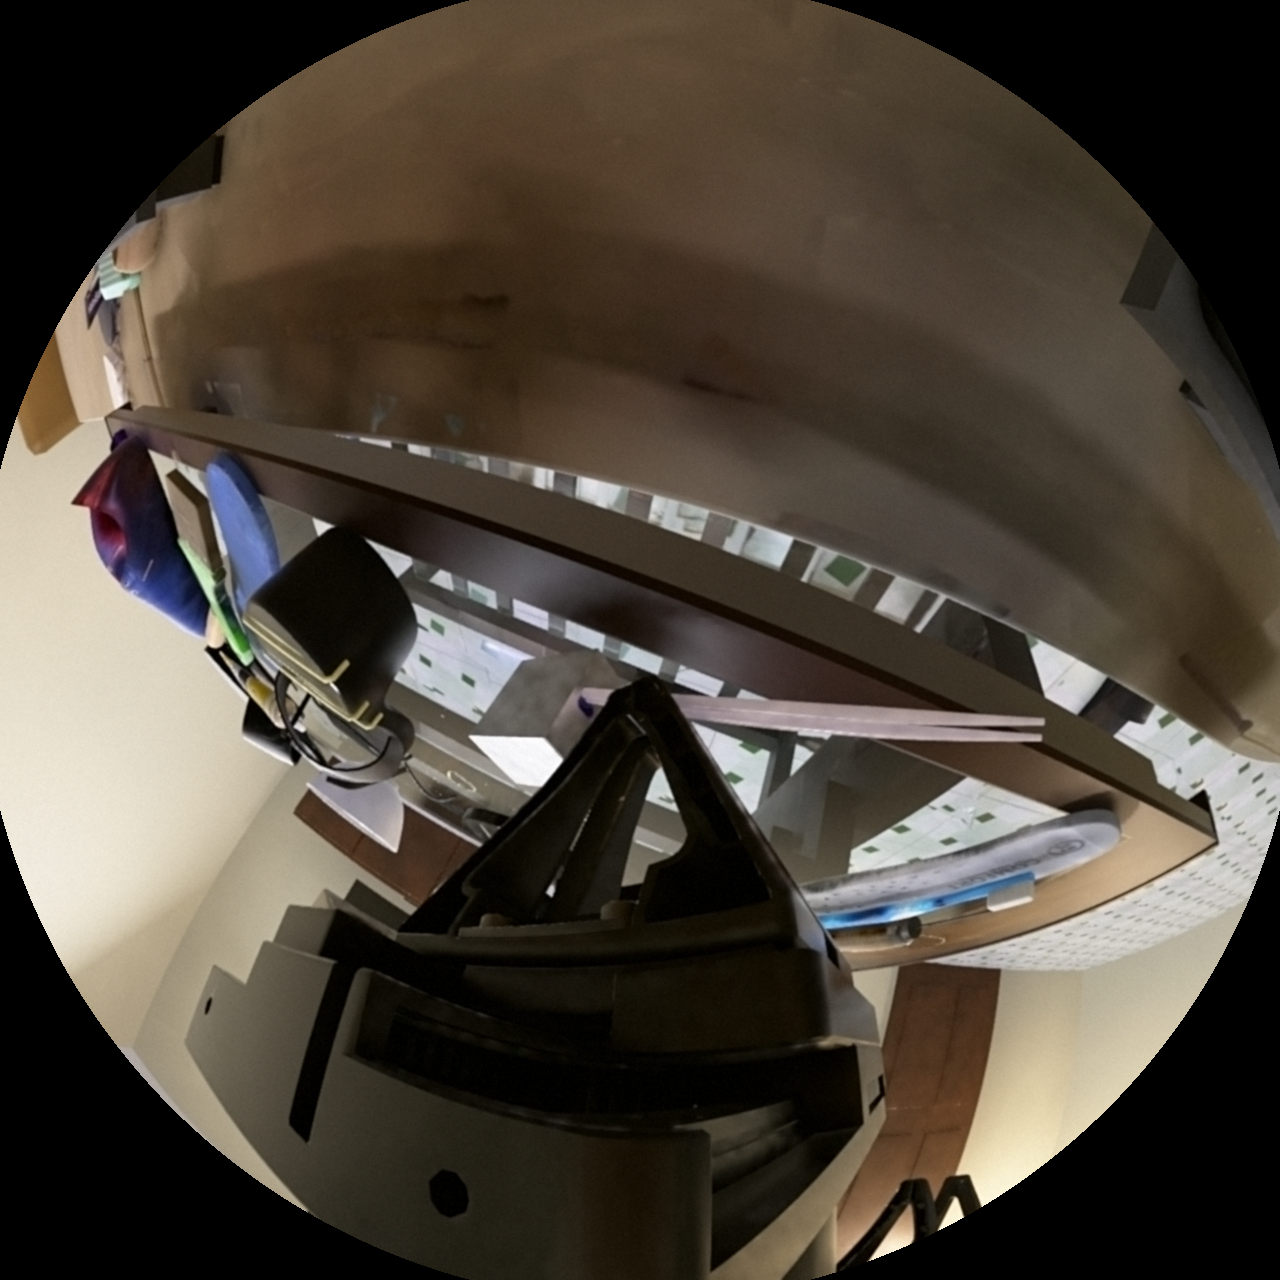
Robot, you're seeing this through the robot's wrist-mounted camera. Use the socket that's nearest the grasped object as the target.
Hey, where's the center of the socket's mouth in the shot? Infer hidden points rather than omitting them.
(586, 707)

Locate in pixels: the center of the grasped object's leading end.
(587, 695)

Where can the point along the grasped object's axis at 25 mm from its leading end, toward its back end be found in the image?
(649, 702)

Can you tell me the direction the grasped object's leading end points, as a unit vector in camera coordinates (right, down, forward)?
[-0.70, 0.02, 0.71]

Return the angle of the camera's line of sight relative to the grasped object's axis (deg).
38 deg

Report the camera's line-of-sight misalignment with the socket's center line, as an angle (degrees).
48 deg

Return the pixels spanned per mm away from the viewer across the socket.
2.3

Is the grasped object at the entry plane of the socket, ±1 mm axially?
yes

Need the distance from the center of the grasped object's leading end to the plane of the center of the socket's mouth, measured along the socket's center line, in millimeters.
0.8 mm

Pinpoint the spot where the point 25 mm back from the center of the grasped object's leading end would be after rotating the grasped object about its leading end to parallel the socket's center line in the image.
(660, 689)

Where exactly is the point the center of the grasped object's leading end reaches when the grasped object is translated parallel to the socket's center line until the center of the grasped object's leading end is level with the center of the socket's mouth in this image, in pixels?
(585, 695)

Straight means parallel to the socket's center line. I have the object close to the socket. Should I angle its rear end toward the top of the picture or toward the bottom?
Top

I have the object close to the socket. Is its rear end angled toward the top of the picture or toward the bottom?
Bottom

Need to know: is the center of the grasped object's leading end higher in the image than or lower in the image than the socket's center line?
higher

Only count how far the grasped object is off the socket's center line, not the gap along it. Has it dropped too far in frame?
No

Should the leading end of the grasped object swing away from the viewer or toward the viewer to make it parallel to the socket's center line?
toward
